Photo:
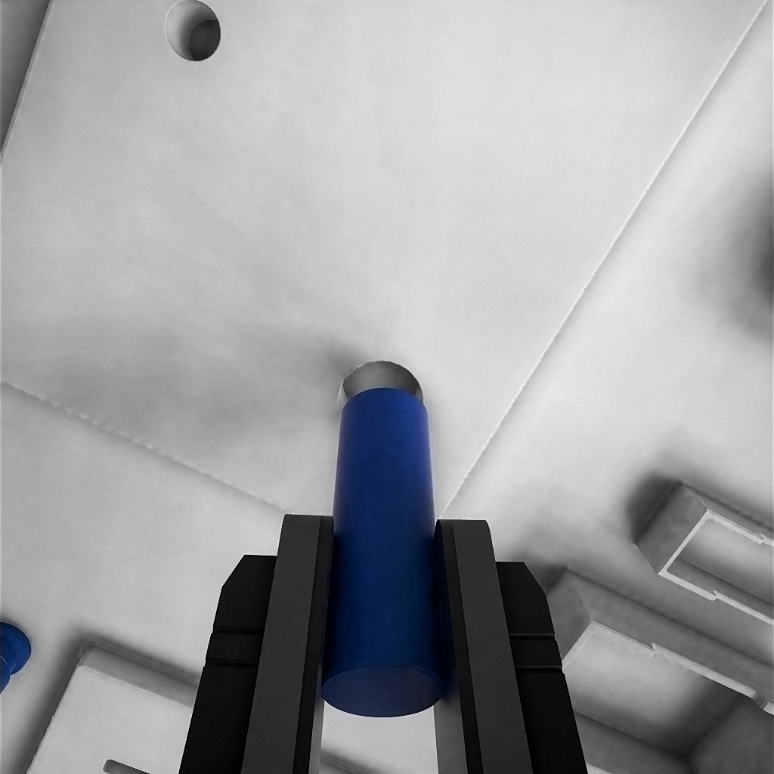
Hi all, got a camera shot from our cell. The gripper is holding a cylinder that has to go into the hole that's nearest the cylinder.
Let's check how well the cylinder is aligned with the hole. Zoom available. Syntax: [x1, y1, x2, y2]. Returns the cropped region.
[120, 290, 600, 770]
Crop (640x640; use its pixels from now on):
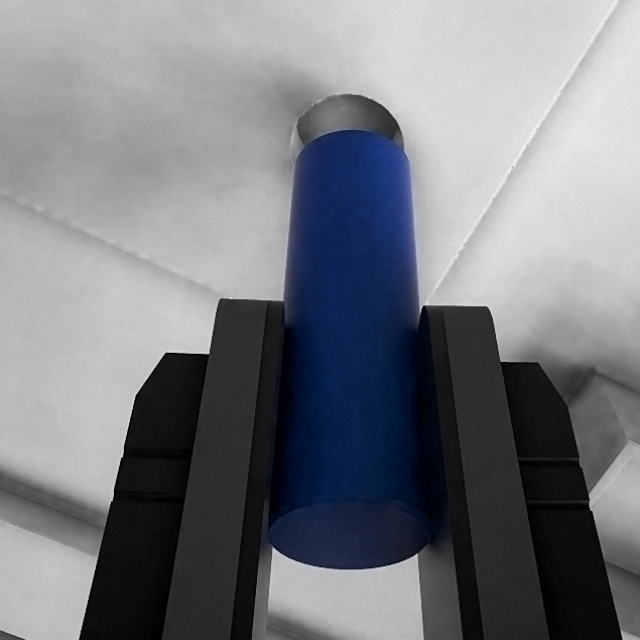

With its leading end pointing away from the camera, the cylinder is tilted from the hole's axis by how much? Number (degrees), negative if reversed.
-23

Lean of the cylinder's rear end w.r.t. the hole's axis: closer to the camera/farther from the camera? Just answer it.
farther

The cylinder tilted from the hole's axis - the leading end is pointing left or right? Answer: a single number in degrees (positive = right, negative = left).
+1

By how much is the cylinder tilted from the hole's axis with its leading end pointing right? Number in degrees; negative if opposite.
+1

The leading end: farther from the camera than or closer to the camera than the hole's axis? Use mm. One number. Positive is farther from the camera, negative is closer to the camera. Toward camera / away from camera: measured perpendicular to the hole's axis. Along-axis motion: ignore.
-0.6

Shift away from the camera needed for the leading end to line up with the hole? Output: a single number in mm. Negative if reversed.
+0.6
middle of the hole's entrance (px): (347, 148)
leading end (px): (352, 170)
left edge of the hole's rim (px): (290, 149)
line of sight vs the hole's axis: 20°
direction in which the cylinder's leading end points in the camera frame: [0.01, -0.67, 0.75]
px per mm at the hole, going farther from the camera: 6.3
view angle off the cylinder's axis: 45°
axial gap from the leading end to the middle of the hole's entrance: 10.9 mm
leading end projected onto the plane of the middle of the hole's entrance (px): (352, 144)
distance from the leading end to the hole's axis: 1.0 mm
